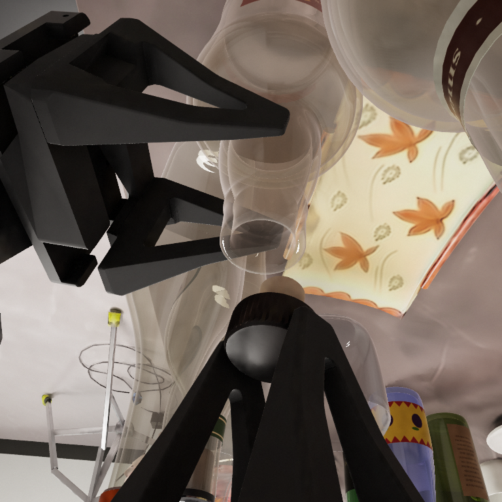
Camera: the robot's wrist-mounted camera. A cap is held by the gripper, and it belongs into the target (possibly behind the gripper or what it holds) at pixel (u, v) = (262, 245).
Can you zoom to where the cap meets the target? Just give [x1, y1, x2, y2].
[180, 160, 400, 380]
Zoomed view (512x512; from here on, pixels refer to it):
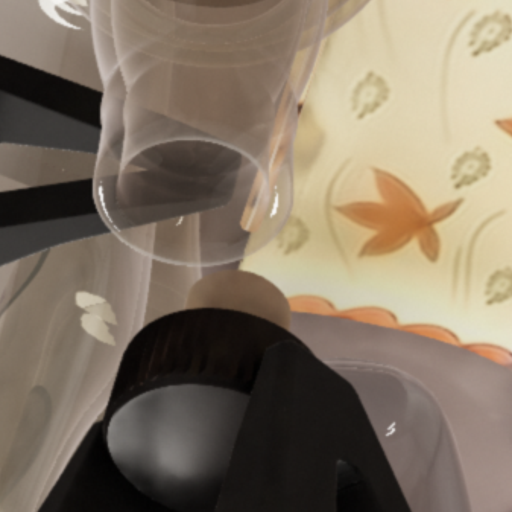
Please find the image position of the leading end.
(238, 306)
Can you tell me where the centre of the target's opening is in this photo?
(192, 200)
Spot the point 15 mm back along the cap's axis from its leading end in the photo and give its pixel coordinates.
(224, 382)
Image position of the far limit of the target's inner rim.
(190, 253)
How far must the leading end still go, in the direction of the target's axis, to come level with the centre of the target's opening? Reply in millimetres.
13.1 mm
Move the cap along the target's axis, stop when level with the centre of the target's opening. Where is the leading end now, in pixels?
(241, 241)
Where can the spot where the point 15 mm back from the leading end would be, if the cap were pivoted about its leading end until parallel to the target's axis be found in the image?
(235, 391)
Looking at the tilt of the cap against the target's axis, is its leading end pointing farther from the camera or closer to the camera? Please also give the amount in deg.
6 degrees farther
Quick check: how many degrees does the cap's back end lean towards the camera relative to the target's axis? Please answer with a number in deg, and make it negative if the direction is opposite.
+6
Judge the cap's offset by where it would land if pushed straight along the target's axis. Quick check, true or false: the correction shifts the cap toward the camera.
True
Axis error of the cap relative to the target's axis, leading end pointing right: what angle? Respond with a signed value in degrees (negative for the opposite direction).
+6
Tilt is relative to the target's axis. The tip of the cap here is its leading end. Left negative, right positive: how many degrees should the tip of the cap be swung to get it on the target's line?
-6°
